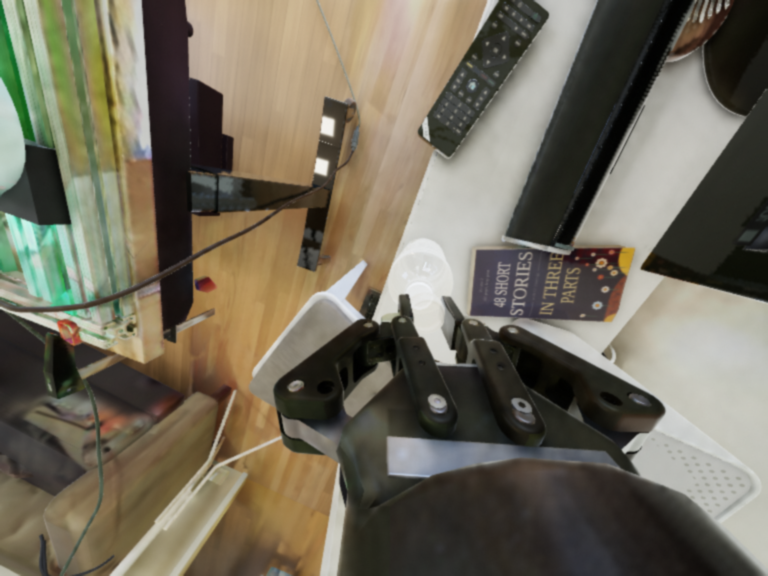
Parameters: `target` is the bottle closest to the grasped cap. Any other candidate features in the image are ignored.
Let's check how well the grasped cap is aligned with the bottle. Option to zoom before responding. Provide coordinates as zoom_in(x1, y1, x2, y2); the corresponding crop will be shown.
zoom_in(380, 260, 480, 360)
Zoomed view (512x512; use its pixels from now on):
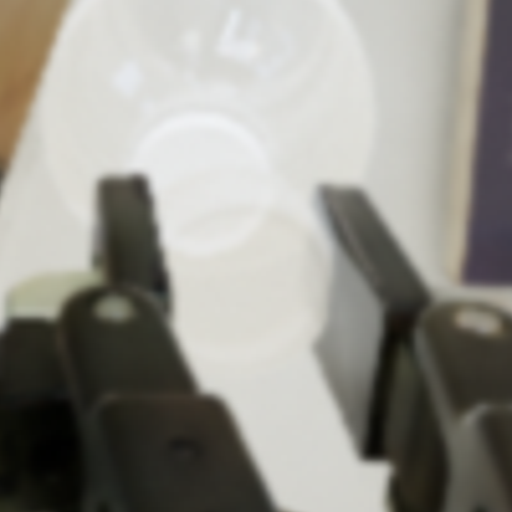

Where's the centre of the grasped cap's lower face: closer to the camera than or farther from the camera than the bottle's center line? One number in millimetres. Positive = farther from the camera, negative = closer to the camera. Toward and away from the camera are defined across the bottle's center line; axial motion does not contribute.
3.8

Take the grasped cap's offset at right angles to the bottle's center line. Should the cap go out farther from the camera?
No

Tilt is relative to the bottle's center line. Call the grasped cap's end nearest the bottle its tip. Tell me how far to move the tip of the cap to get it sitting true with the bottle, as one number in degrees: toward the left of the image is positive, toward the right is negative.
-9.6°

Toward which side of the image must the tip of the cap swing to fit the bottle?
Right

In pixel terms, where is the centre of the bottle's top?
(199, 191)

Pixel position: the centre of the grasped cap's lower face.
(225, 258)

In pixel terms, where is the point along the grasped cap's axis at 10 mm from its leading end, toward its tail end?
(237, 286)

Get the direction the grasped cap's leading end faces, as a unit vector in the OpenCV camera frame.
[0.01, -0.29, 0.96]

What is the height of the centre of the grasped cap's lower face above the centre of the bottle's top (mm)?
17.1 mm

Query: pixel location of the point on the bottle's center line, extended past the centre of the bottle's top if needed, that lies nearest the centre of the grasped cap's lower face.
(195, 231)

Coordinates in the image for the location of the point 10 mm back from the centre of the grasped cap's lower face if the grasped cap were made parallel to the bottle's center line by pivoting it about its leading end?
(224, 287)

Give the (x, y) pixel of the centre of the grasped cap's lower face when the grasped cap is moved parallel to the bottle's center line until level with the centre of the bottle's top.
(226, 215)
